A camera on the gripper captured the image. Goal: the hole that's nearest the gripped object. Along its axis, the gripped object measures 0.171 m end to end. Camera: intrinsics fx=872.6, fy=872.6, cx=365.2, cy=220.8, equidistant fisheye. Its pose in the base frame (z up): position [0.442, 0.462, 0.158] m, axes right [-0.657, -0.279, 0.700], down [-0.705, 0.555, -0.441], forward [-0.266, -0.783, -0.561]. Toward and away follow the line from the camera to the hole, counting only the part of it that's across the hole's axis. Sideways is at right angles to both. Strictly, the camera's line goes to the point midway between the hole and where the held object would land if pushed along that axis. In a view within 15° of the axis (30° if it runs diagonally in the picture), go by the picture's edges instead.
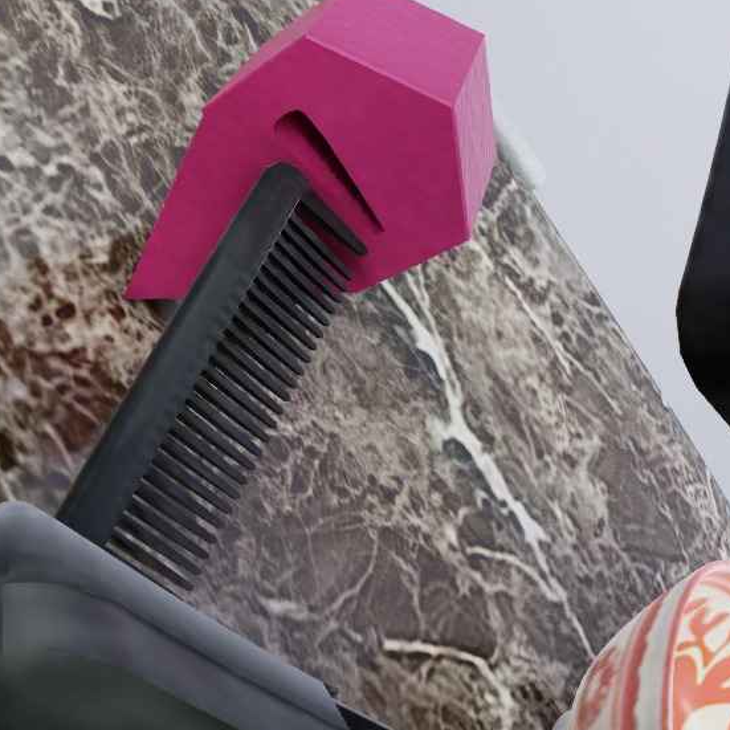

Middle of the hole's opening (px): (333, 175)
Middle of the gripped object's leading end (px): (323, 204)
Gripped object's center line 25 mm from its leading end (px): (266, 312)
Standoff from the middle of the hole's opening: 6.9 mm
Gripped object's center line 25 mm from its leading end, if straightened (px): (273, 291)
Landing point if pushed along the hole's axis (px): (335, 184)
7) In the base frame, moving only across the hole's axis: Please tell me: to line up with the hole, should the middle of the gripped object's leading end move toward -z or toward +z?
+z
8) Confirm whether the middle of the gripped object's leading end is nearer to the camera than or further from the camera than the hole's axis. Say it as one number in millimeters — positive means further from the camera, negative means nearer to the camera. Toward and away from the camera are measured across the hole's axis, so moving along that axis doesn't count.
1.6
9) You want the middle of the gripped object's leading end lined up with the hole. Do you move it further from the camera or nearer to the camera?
Nearer
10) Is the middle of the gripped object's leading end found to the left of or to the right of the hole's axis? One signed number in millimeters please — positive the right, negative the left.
1.2
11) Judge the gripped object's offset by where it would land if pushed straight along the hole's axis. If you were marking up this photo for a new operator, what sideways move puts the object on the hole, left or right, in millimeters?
Left, 1.2 mm
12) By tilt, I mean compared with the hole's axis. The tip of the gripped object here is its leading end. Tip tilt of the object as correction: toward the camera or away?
As correction, the tip should be tilted 13° away from the camera.
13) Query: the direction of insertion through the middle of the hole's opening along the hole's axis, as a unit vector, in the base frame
[0.00, -1.00, 0.00]
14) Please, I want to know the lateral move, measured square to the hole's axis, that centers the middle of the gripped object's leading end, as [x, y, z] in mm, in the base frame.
[1.7, 0.0, 1.1]
